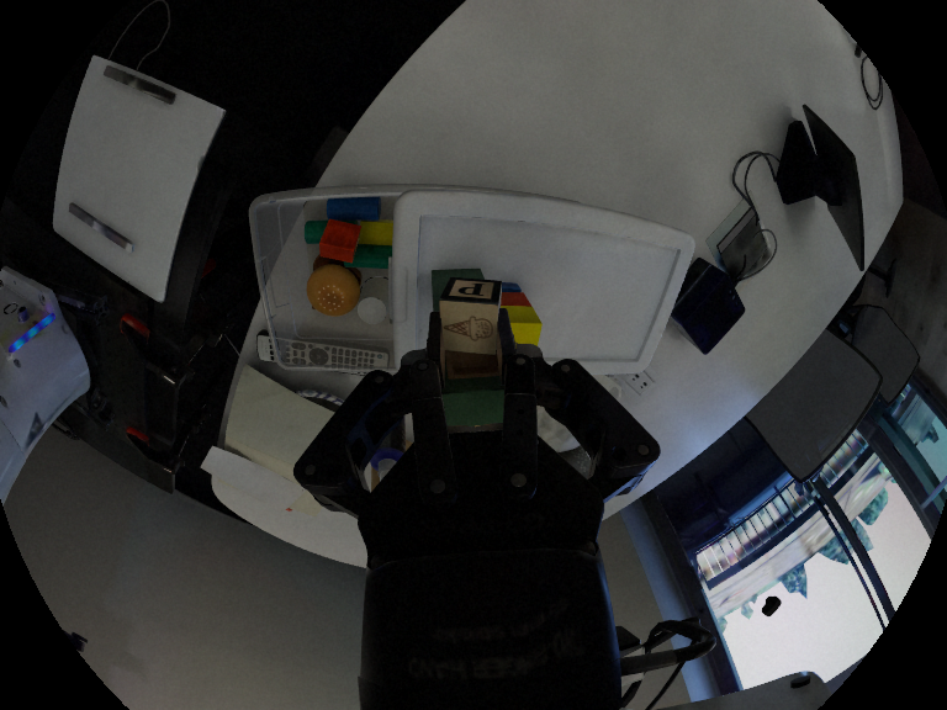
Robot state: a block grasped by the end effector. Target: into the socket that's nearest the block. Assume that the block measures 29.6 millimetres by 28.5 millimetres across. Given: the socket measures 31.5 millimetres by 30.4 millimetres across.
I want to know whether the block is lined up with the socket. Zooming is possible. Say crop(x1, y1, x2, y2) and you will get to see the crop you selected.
crop(380, 250, 510, 380)
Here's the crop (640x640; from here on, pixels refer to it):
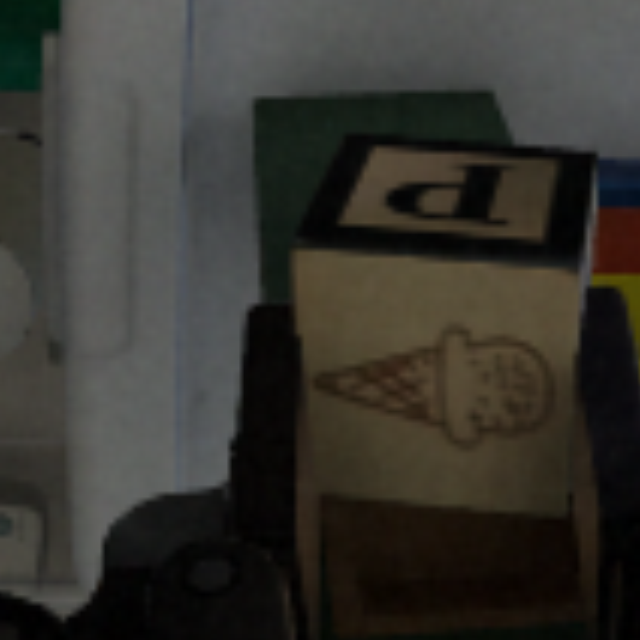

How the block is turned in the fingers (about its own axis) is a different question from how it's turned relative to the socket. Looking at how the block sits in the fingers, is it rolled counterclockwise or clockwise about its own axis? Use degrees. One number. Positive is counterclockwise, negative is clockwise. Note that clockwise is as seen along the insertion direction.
-10

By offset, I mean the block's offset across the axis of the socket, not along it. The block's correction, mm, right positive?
4 mm

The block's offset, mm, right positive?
-4 mm

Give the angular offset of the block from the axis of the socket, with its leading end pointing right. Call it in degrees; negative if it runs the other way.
0

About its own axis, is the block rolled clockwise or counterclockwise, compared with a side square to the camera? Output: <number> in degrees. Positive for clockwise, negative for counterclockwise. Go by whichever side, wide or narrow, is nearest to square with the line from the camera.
8

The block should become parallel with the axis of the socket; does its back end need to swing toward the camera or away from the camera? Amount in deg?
0°

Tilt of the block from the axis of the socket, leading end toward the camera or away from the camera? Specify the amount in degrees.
0°

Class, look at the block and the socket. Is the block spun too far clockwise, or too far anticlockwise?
clockwise

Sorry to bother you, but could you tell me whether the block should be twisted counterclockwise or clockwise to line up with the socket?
Counterclockwise
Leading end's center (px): (450, 438)
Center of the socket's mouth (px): (482, 530)
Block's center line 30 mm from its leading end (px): (455, 199)
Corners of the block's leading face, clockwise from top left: (349, 364), (586, 386), (566, 522), (299, 495)
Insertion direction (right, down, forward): [-0.02, 0.82, 0.58]
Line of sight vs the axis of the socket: 54°
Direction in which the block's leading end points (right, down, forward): [-0.02, 0.81, 0.58]

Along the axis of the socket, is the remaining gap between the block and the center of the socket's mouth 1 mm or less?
No
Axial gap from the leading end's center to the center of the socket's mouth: 13 mm
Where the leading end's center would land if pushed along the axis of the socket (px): (448, 530)
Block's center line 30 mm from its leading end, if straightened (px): (455, 198)
